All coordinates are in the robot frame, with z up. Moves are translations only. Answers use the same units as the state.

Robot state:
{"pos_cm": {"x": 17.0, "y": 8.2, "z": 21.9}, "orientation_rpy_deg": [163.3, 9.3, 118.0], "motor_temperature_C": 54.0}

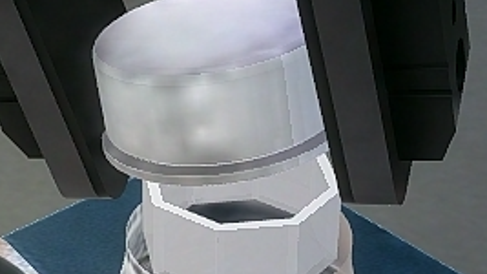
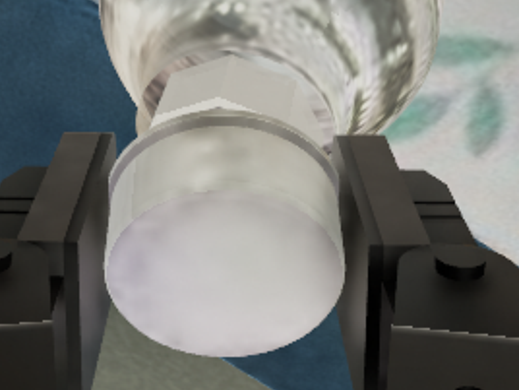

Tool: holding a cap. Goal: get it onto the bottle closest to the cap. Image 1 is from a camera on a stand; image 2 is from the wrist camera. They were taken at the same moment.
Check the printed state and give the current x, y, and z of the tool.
{"x": 17.0, "y": 8.2, "z": 21.9}

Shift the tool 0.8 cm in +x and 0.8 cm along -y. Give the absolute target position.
{"x": 17.8, "y": 7.4, "z": 21.9}

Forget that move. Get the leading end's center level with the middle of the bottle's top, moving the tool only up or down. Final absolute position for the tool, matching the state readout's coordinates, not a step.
{"x": 17.0, "y": 8.2, "z": 21.1}

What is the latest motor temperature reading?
54.0 C
